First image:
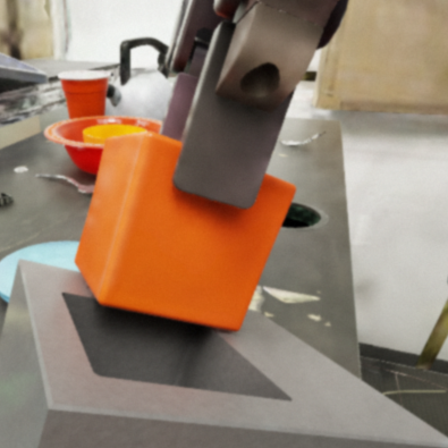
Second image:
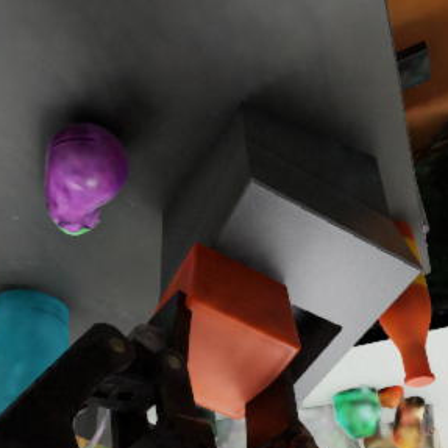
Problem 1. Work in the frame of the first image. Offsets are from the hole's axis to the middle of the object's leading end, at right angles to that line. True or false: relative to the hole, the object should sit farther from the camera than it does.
False
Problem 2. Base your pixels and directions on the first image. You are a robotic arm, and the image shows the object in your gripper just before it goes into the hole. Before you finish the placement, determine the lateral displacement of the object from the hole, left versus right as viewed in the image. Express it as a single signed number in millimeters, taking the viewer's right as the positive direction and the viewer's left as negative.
-8.0 mm
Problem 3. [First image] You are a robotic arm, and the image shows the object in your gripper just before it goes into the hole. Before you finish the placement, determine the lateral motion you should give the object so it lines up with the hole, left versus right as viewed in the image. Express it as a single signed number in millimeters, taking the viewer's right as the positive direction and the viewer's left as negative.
+8.0 mm
